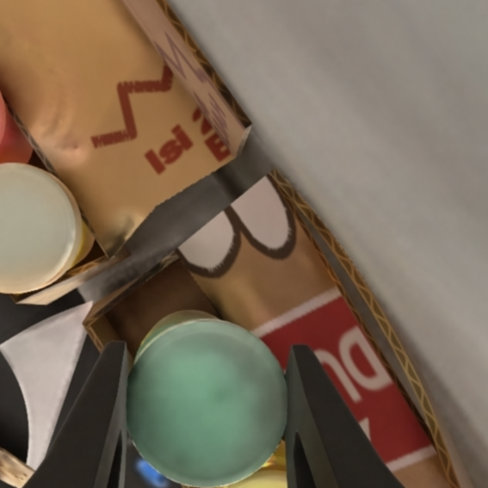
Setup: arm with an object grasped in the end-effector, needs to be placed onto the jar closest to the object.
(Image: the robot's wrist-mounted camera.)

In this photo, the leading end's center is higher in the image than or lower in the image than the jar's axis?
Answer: higher

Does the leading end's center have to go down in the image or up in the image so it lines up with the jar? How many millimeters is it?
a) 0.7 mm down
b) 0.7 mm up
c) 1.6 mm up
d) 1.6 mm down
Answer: a

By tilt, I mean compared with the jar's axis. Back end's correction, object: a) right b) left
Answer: b

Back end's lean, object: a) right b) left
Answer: a

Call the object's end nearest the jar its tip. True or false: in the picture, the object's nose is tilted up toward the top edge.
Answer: False

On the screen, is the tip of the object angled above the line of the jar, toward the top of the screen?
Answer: No
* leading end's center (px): (205,396)
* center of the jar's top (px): (186,375)
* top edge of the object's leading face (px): (204,318)
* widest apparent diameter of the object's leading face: 158 px
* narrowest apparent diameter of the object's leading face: 155 px
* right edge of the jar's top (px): (240,376)
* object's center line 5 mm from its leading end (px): (206,400)
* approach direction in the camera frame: [0.03, -0.02, 1.00]
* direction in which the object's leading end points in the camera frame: [-0.03, 0.05, 1.00]

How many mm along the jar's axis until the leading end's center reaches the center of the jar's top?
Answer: Hard to tell when looking along the axis: probably 13 to 30 mm. A look from the side would help.
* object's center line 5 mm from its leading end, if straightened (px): (204,402)
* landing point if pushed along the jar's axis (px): (206,372)
